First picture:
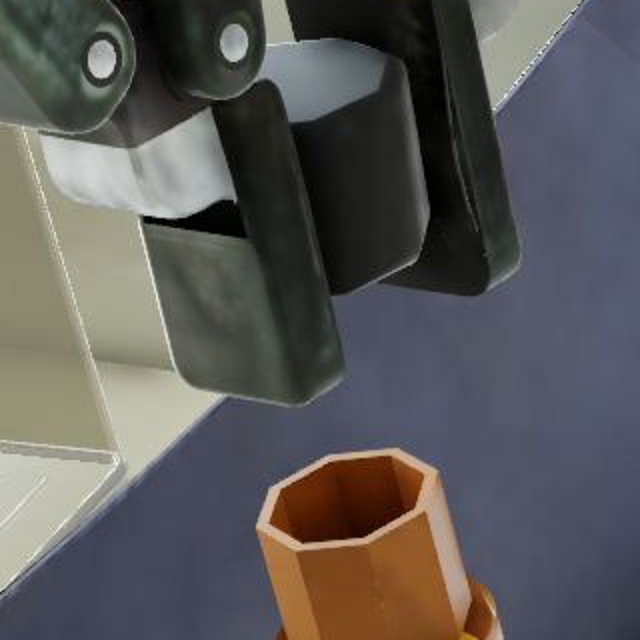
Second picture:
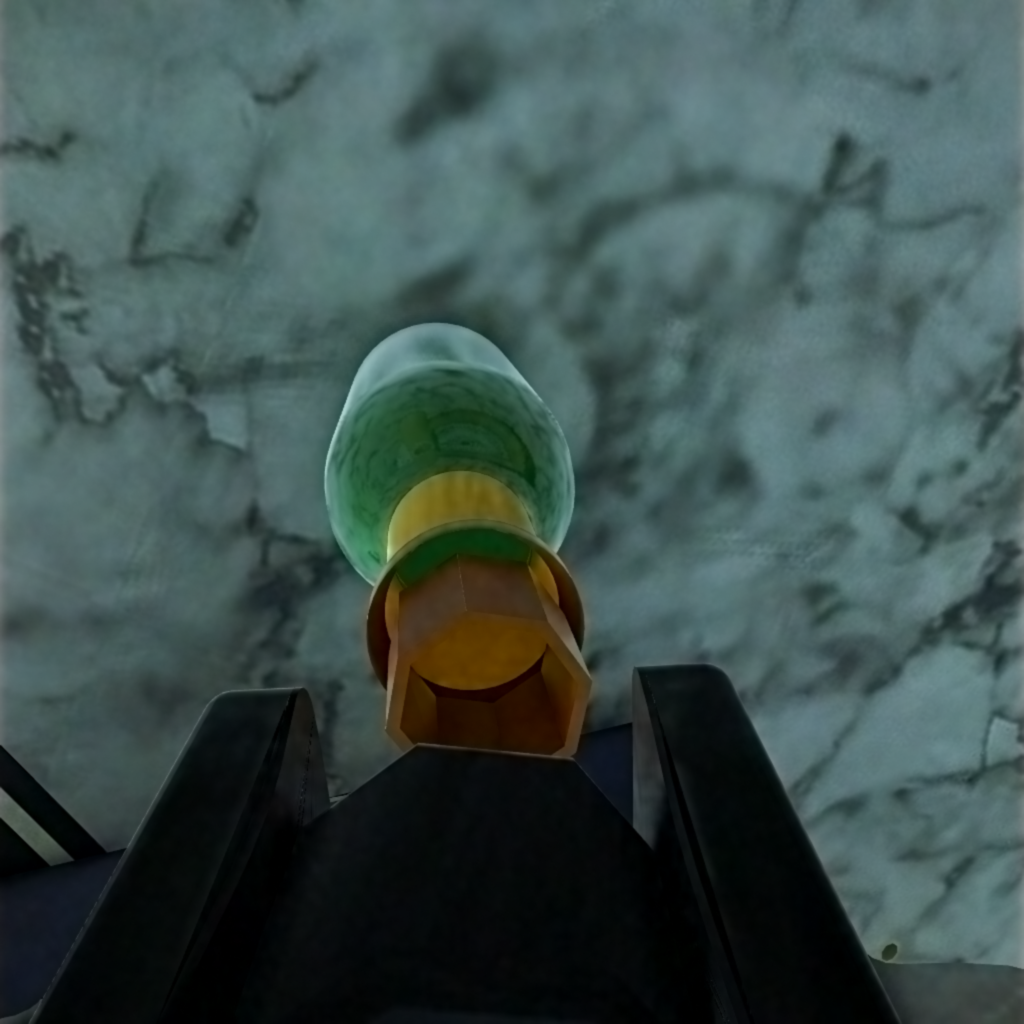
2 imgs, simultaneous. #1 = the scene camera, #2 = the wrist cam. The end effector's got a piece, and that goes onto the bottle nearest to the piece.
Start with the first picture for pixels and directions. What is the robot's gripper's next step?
Swing the piece's back end 4° to the left and 3° nearer to the camera, pivoting on its leading end. Move the piece 4.2 mm to the left and 0.6 mm nearer to the camera. Then guide it straight on.
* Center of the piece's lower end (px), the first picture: [318, 255]
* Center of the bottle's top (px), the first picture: [346, 499]
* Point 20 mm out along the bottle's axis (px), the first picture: [306, 352]
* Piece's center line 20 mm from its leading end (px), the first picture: [288, 94]
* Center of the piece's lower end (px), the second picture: [475, 897]
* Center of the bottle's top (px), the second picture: [489, 706]
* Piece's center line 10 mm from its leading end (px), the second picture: [472, 1009]
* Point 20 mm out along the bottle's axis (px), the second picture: [510, 822]
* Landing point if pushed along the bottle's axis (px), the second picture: [453, 690]
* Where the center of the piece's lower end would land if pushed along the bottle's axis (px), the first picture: [381, 487]
